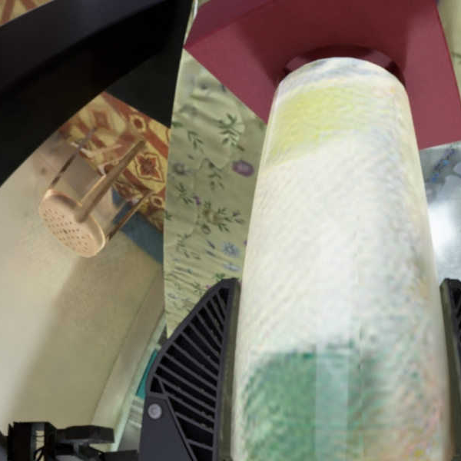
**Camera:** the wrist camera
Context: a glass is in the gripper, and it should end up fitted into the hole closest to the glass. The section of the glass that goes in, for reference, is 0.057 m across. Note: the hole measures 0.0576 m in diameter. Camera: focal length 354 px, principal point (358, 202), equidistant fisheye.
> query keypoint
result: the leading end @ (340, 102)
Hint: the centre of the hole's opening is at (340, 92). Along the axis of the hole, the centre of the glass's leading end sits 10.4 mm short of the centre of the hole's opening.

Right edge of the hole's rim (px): (405, 91)
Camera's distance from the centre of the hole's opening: 16.0 cm
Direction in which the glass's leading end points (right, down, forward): [-0.02, -0.91, 0.41]
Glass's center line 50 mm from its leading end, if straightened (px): (345, 215)
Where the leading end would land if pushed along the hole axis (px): (340, 84)
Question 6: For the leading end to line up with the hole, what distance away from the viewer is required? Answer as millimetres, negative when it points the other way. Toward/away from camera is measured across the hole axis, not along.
6
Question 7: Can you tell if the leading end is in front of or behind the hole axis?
In front
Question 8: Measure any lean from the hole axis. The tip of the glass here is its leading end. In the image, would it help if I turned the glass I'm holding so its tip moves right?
No
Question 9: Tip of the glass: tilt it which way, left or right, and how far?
2.0° to the left
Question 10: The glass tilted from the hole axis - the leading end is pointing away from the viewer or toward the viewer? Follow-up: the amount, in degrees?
Away, 0.9 deg
